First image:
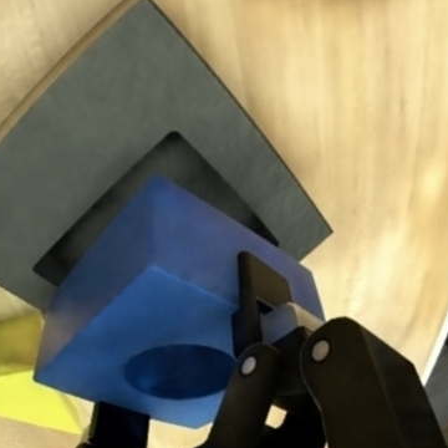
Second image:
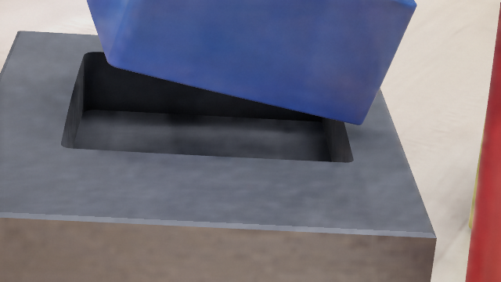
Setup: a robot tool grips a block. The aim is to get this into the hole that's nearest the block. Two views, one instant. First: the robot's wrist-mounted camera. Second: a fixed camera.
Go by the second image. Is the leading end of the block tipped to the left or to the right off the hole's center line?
Left
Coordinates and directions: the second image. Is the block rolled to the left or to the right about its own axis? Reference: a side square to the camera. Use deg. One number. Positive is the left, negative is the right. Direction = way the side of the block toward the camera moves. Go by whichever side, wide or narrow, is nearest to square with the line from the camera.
-21
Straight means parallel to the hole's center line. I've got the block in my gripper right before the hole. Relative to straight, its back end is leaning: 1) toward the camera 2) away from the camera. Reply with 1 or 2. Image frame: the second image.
1
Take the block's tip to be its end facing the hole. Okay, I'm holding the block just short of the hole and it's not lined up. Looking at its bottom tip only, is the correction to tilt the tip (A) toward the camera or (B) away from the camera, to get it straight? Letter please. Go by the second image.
A
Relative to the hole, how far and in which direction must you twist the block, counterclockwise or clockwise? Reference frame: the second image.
Twist it 13° clockwise.
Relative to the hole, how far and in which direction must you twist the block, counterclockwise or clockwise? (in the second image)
Twist it 13° clockwise.
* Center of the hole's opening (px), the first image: [165, 256]
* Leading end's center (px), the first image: [179, 287]
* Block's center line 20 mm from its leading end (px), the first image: [180, 331]
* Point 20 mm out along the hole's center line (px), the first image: [178, 287]
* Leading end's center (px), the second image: [211, 37]
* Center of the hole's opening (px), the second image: [207, 102]
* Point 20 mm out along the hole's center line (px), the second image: [211, 37]
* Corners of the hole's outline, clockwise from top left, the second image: [83, 50], [328, 64], [355, 163], [58, 148]
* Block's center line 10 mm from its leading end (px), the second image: [223, 7]
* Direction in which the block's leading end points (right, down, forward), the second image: [-0.36, 0.84, 0.40]
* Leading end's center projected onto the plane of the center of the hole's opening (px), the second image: [207, 101]
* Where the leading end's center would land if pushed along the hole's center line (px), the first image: [166, 257]
